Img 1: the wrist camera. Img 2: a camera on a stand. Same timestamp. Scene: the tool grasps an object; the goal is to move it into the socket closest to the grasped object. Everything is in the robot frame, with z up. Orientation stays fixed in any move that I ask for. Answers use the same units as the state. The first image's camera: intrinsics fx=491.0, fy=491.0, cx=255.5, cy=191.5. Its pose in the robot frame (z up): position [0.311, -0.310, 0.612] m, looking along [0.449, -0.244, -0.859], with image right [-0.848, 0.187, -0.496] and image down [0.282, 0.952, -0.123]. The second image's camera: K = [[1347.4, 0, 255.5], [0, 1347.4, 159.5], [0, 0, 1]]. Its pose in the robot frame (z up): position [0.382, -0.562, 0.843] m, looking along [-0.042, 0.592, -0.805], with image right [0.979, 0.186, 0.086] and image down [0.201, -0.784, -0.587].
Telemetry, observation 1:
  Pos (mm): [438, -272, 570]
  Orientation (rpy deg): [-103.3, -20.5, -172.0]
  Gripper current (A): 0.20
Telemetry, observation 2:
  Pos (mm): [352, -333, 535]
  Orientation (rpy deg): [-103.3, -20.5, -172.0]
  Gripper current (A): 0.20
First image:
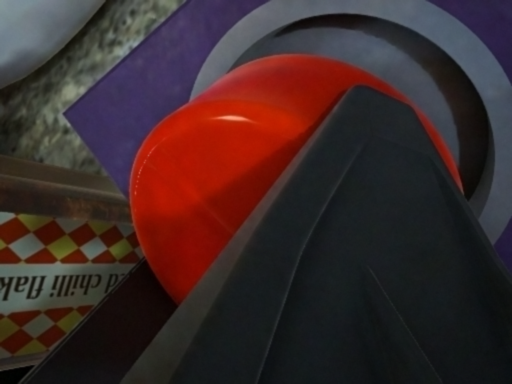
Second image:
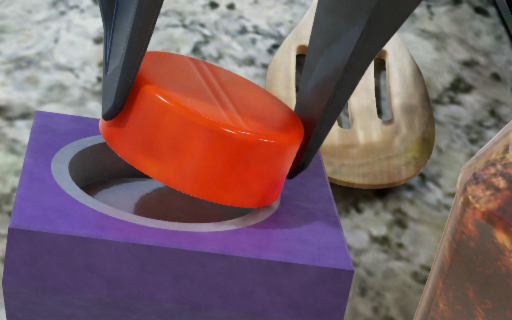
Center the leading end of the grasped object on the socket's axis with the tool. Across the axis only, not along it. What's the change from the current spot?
[-5, -2, 1]
